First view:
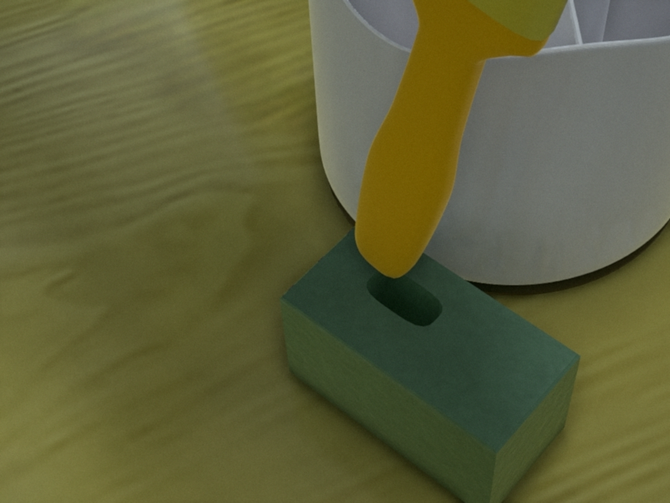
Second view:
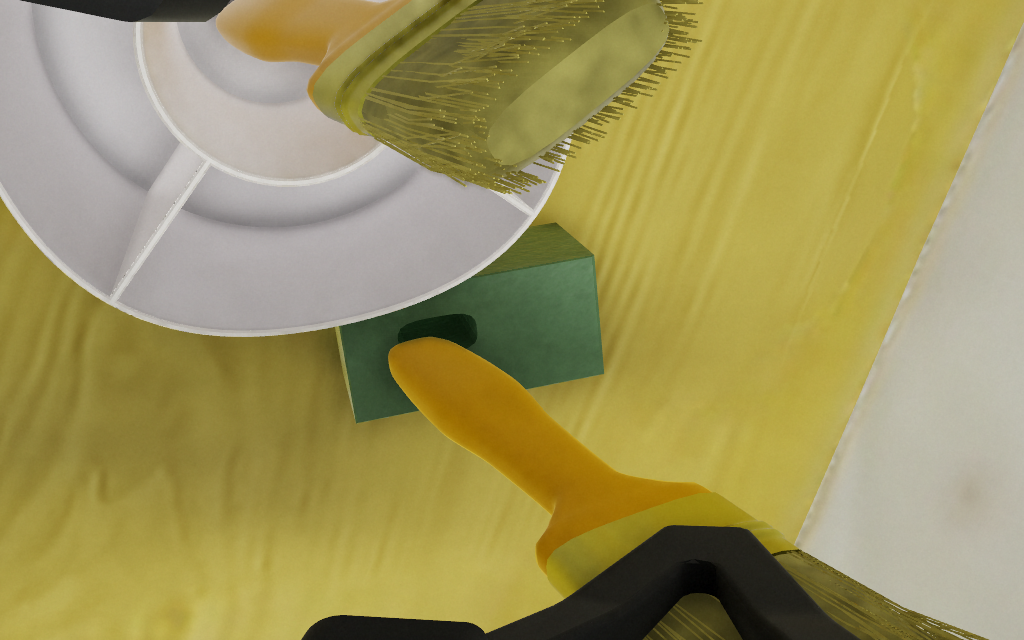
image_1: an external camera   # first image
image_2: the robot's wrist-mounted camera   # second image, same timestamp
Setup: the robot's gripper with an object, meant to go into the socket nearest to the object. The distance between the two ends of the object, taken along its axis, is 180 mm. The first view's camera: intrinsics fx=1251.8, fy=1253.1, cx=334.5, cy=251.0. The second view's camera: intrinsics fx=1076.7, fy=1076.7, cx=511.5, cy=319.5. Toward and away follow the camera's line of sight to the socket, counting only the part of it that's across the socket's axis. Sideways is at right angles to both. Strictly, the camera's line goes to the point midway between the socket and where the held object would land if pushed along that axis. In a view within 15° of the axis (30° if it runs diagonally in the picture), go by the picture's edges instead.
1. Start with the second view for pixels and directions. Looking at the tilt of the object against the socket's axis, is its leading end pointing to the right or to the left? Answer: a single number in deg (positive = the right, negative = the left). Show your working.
Leading end at [409, 348]
50 mm back along its center line: [485, 411]
If it were straight, that would be at [442, 423]
The difference has a component of 44.0 px to the right
At about 4.39 px/mm, that's 44.0 / 4.39 = 10.0 mm
Its tail end leans asin(10.0 / 50) = 12° that way, so its leading end points to the left
Answer: -12
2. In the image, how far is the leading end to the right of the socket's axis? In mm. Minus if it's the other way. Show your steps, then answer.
Leading end at [409, 348], socket at [437, 336]
Gap along the axis ≈ 7.3 mm
Pushed straight in, it lands at [406, 339]
Its miss has a component of 30.4 px to the left
Scale that way ≈ 3.62 px/mm
Offset = 30.4 / 3.62 = 8.4 mm
Answer: -8.4
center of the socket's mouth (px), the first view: [404, 296]
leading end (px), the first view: [380, 262]
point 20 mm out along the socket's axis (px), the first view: [404, 253]
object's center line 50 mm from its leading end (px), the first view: [412, 164]
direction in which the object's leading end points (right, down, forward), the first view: [-0.12, 0.47, 0.87]
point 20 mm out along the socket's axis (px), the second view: [451, 361]
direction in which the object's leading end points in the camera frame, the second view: [-0.43, -0.27, 0.86]
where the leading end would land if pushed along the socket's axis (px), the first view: [380, 278]
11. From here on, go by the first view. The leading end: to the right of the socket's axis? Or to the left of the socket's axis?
left
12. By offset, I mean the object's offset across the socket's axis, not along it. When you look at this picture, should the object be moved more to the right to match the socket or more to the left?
right
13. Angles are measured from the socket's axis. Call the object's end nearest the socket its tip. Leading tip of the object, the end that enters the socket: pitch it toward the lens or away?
Toward the lens
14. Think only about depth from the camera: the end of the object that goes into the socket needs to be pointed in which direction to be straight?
Toward the camera
